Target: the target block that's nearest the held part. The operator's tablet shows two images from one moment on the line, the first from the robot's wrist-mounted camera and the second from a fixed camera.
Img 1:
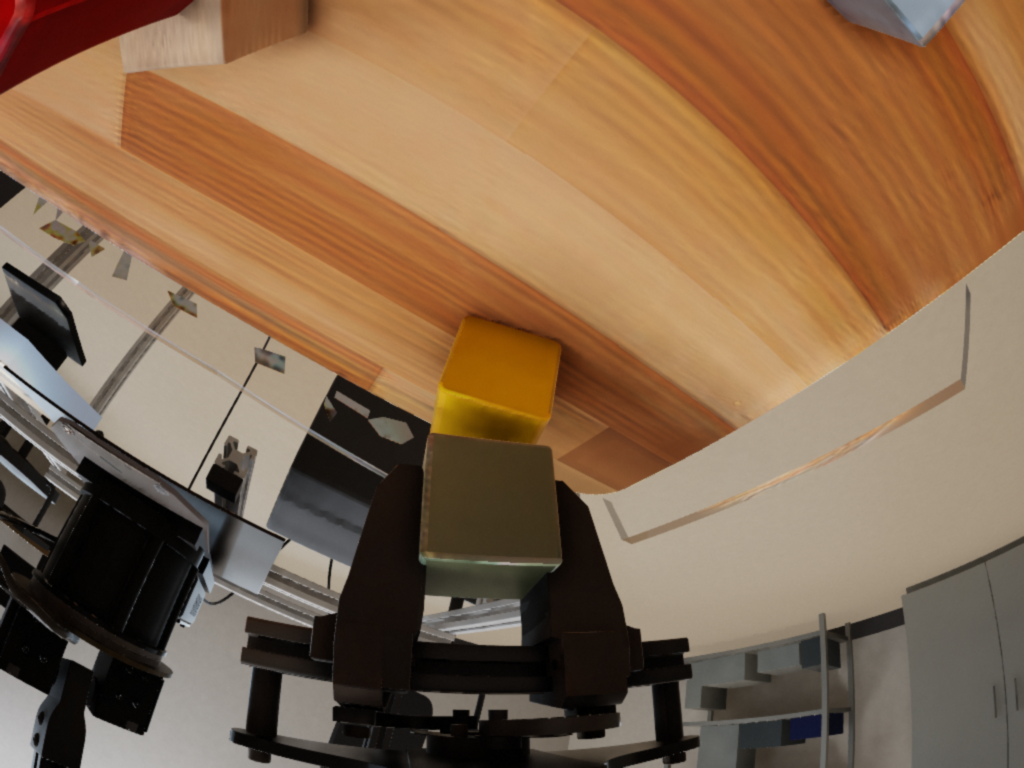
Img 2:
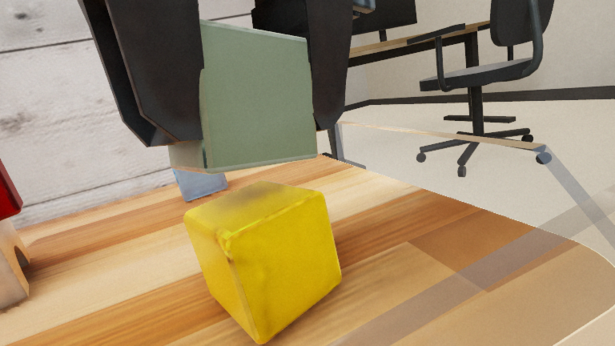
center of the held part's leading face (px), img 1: [480, 468]
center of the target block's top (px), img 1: [482, 437]
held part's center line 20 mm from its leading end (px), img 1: [480, 541]
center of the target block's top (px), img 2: [249, 200]
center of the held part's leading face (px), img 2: [242, 165]
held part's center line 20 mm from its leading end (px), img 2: [234, 88]
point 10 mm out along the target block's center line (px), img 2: [238, 166]
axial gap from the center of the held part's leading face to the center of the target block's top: 0.0097 m
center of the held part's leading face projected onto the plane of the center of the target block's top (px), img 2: [252, 198]
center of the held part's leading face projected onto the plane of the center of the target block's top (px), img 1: [487, 437]
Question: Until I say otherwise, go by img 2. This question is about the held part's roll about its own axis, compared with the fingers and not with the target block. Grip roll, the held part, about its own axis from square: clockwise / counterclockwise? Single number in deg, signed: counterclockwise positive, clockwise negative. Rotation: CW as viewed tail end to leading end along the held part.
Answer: -1
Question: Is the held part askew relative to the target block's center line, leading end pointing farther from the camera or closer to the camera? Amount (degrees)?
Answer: 7° closer
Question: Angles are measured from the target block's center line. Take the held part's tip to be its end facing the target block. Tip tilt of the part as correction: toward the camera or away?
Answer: As correction, the tip should be tilted 7° away from the camera.
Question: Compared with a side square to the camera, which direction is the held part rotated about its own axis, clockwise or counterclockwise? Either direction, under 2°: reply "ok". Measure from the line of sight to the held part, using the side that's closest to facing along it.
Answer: counterclockwise
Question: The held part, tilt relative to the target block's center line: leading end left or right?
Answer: left
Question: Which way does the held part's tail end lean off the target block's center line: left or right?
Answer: right
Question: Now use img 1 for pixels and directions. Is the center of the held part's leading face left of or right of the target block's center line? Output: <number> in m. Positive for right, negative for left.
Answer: 0.0015
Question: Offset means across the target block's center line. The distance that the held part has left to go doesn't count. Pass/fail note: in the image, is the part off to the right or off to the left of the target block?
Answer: Off to the right
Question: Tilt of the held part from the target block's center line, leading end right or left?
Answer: left
